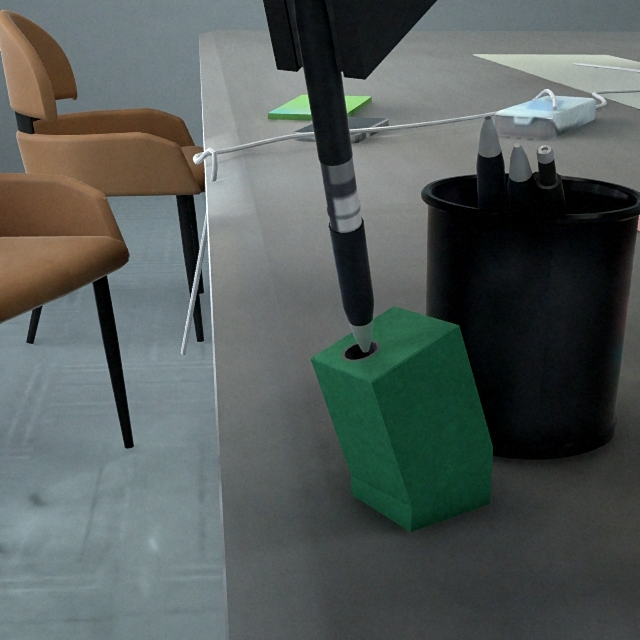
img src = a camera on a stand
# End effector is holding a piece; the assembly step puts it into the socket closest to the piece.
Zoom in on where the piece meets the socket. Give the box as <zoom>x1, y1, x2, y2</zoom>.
<zoom>290, 230, 460, 400</zoom>
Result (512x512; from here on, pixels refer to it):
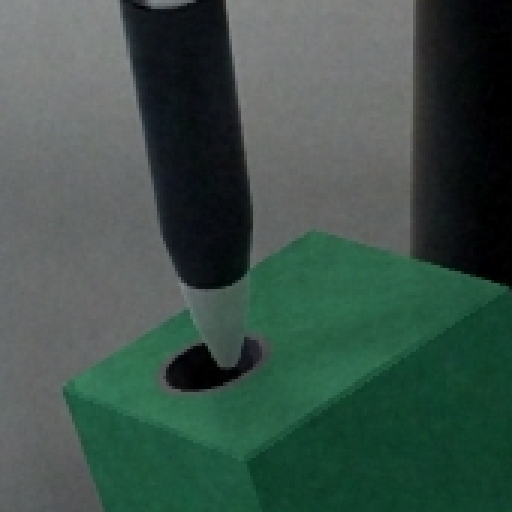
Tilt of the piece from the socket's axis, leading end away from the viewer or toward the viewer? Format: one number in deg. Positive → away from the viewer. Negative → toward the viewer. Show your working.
If it were straight, the piece would be seen about 63° from end-on
It's seen about 49° from end-on
Its tail end leans 63 - 49 = 14° toward the viewer, so its leading end points away from the viewer
Answer: 14
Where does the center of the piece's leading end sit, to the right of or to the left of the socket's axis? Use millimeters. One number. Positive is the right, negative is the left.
1.6
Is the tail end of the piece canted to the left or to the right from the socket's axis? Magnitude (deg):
right, 7°
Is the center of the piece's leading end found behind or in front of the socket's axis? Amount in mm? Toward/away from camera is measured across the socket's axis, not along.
in front, 4.6 mm
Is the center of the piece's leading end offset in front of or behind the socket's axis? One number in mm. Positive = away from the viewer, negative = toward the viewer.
-4.6
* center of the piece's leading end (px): [227, 361]
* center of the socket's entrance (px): [213, 363]
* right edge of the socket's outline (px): [262, 347]
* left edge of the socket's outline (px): [164, 379]
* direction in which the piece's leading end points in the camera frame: [0.14, 0.76, 0.63]
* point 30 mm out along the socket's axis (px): [138, 130]
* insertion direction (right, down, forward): [0.29, 0.86, 0.42]
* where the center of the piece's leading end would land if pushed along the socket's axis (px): [232, 376]
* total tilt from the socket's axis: 16°
